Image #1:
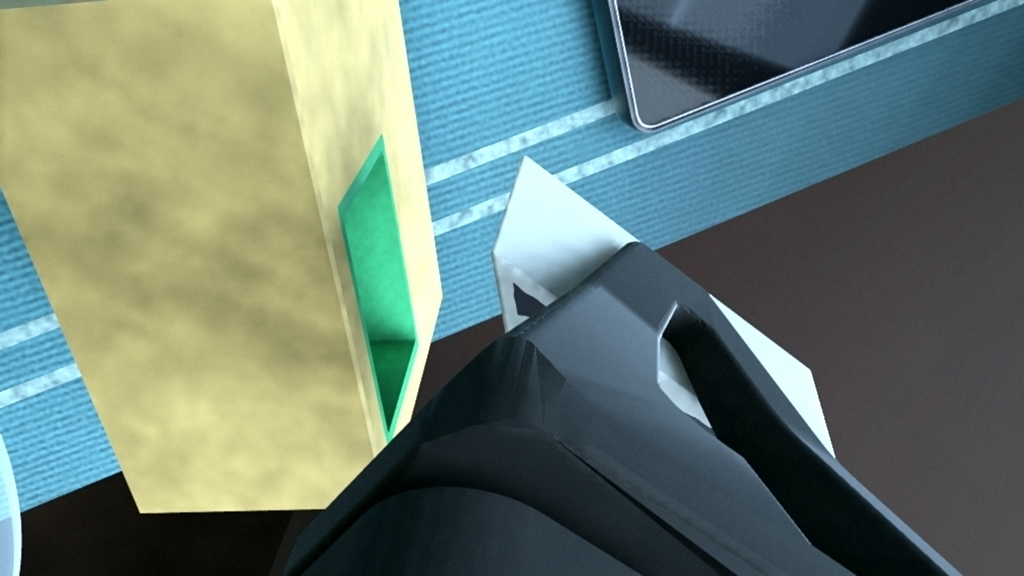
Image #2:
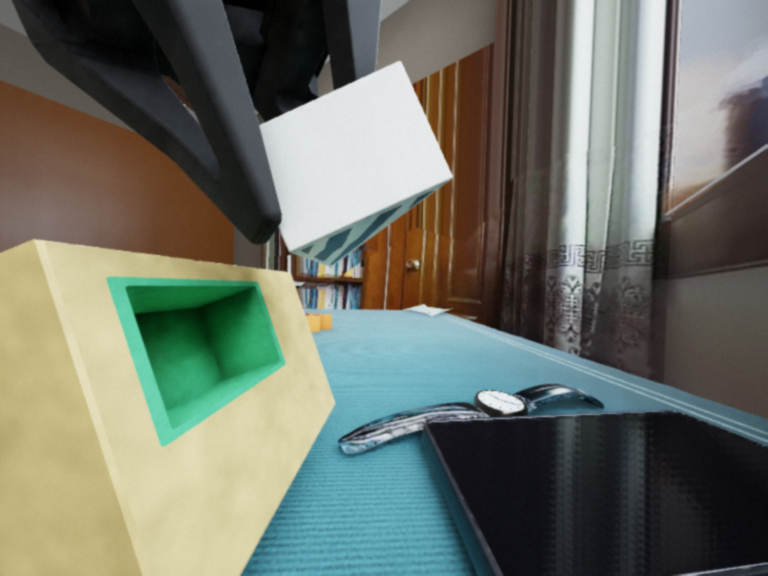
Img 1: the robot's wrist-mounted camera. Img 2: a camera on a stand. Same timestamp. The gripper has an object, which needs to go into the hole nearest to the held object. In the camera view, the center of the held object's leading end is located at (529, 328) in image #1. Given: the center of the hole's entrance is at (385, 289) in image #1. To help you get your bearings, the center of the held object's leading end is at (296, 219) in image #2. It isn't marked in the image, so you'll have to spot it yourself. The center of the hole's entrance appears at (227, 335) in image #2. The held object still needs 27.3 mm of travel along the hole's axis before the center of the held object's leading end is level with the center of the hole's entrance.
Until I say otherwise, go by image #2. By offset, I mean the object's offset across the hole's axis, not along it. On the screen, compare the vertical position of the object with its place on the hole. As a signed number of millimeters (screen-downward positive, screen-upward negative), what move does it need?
+24 mm
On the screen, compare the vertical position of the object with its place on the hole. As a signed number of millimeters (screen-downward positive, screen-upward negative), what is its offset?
-24 mm
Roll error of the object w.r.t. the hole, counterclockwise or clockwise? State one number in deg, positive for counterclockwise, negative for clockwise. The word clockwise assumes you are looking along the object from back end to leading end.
2
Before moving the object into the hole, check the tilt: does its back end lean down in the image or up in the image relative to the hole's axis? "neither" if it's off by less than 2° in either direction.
up
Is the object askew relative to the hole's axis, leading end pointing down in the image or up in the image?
down
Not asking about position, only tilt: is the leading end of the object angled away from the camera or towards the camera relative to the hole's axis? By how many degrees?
4° towards
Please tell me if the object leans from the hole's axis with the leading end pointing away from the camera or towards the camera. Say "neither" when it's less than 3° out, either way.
towards
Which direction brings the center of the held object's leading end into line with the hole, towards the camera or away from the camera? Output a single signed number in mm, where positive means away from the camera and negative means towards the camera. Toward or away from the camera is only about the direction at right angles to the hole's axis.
-14
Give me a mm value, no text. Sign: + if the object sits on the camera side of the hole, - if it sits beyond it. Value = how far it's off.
-14
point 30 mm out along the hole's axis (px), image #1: (554, 280)
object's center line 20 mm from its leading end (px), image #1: (674, 321)
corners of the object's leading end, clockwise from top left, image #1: (522, 153), (556, 378), (537, 508), (489, 252)
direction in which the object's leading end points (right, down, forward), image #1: [-0.98, 0.05, 0.20]
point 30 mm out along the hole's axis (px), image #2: (324, 300)
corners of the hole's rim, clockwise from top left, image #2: (124, 285), (255, 286), (281, 361), (172, 430)
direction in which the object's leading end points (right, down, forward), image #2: [-0.91, 0.41, 0.01]
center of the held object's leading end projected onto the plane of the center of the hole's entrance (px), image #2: (217, 249)
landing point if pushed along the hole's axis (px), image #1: (340, 336)
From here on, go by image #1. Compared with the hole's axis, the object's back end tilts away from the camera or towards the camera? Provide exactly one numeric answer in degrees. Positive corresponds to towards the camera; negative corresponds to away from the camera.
6
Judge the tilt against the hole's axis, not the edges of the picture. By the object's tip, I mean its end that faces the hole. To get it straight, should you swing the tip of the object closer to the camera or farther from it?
closer
